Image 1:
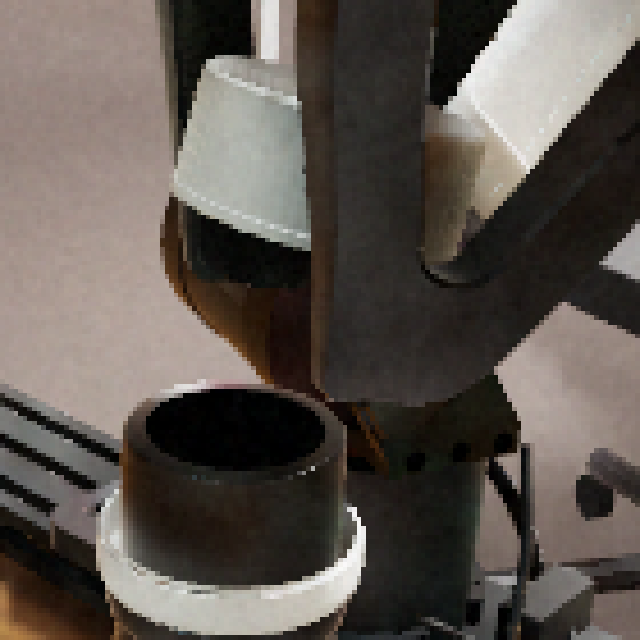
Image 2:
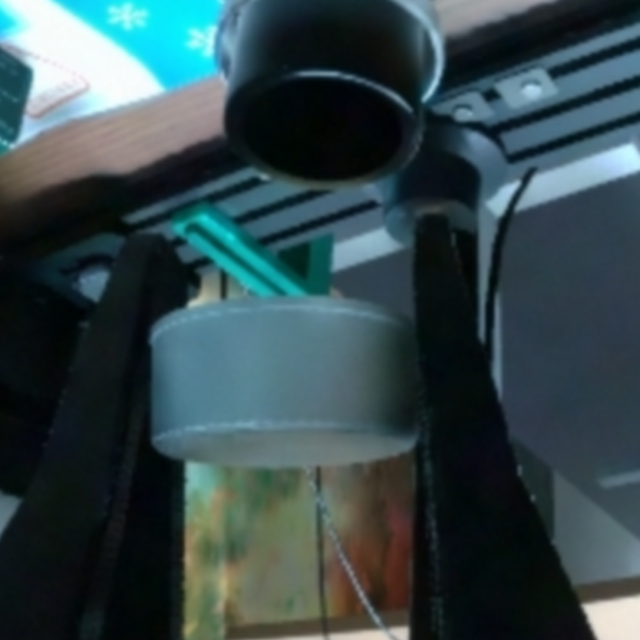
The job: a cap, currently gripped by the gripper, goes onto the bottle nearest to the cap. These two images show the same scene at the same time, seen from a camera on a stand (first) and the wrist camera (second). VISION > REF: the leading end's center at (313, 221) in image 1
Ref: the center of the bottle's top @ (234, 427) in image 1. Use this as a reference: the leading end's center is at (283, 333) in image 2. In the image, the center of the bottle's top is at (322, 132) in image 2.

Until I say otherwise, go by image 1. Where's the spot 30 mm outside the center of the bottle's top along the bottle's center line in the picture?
(246, 167)
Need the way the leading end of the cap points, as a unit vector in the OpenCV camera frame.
[-0.24, 0.94, 0.22]
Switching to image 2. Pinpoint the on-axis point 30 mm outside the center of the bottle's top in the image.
(304, 347)
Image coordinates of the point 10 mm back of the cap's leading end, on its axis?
(284, 418)
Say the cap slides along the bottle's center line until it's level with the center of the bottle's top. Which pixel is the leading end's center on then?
(299, 164)
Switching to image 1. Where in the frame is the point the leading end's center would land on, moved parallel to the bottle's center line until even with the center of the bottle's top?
(300, 435)
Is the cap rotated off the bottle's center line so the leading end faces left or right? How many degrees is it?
12 degrees left
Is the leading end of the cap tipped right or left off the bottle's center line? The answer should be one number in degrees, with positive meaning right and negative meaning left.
-12
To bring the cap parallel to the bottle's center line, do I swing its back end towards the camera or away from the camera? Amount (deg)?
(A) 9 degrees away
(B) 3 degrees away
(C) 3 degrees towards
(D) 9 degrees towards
D
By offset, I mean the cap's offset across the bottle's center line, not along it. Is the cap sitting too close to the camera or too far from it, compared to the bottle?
Too close
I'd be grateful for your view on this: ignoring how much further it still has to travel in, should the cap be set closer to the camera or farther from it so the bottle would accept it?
farther
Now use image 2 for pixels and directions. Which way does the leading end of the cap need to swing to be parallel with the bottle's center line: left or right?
right
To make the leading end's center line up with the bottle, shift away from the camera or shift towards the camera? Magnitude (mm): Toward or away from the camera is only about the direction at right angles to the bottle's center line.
6.9 mm towards
